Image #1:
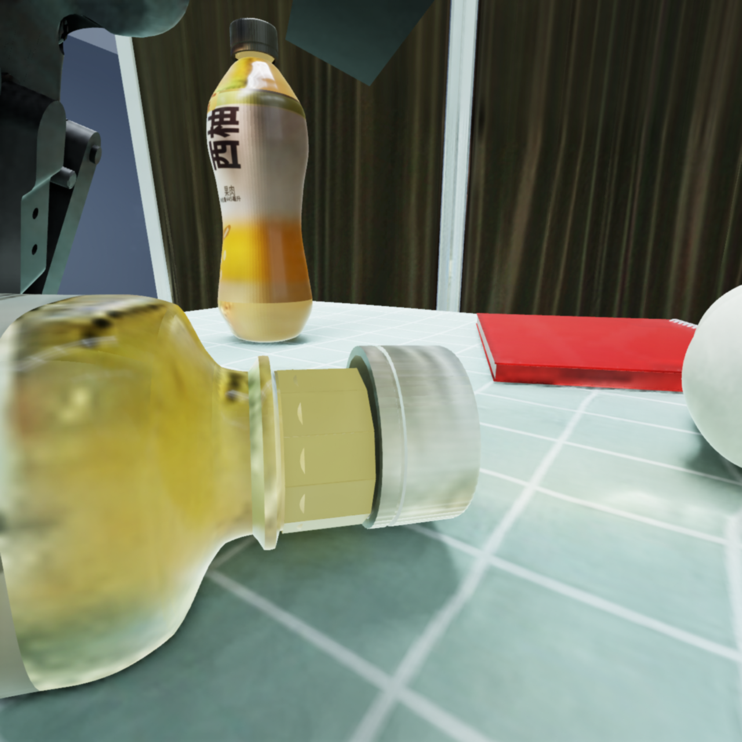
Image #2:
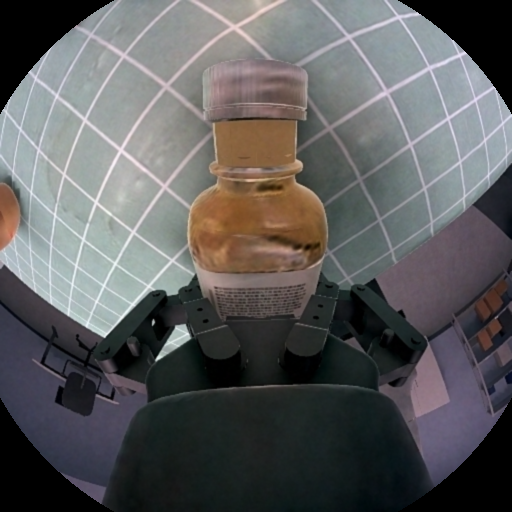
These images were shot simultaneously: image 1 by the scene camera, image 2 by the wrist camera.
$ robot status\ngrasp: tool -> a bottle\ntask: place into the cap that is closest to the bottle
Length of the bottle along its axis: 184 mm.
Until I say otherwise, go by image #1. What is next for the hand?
Move the bottle 2 mm up in the image and 1 mm towards the camera. Then slide it straight in.
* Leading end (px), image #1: x=354, y=443
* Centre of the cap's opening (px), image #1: x=359, y=435
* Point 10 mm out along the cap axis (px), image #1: x=315, y=437
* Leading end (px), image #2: x=254, y=119
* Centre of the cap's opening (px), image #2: x=255, y=117
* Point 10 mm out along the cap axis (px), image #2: x=255, y=140
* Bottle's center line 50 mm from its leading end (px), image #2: x=257, y=221
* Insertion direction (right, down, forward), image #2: [0.00, -0.78, -0.63]
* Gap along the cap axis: 1 mm
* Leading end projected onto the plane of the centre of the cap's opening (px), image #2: x=254, y=117
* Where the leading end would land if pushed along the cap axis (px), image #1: x=358, y=442
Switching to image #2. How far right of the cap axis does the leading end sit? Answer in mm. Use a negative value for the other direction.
0
